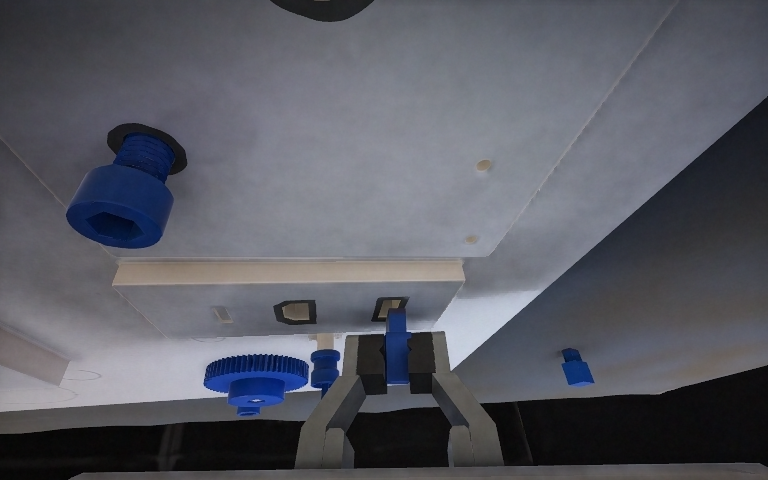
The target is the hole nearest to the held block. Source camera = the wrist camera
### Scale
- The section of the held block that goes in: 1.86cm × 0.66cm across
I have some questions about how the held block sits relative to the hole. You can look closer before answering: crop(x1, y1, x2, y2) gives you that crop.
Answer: crop(340, 250, 480, 390)
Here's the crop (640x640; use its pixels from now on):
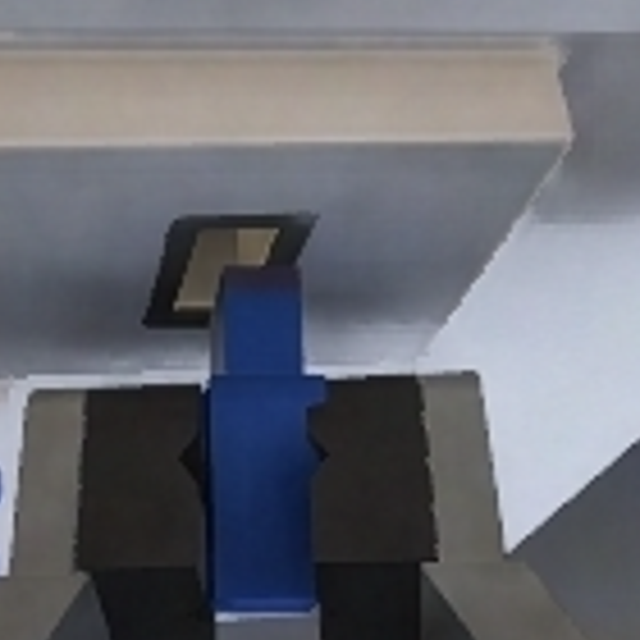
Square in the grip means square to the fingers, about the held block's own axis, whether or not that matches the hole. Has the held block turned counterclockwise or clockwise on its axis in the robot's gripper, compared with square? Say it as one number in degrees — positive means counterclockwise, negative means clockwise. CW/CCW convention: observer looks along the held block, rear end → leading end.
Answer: -9
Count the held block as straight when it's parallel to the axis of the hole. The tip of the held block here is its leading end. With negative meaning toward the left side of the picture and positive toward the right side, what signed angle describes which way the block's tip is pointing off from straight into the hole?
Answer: +4°
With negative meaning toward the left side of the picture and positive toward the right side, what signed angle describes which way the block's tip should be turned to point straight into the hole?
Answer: -4°
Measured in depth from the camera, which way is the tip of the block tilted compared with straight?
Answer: Toward the camera
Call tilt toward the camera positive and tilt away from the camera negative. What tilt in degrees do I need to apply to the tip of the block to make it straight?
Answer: -5°
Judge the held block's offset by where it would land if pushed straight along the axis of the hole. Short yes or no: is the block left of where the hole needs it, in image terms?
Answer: No
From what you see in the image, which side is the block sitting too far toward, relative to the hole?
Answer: The right
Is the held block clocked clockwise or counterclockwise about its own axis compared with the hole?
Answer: counterclockwise
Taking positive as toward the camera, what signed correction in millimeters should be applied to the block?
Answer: +2 mm
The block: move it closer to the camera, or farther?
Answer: Closer
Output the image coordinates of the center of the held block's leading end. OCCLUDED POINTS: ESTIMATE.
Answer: [251, 298]
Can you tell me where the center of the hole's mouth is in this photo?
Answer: [224, 275]
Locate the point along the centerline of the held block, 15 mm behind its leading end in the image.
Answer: [257, 469]
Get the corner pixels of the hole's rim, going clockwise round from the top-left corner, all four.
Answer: [198, 229], [285, 227], [247, 315], [169, 318]
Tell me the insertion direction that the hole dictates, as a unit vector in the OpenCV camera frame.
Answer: [-0.09, -0.82, 0.57]
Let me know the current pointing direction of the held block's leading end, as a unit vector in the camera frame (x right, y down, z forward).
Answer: [-0.02, -0.87, 0.49]
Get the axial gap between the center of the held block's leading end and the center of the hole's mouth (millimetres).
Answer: 2
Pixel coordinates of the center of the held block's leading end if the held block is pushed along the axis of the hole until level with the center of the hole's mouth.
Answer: [249, 282]
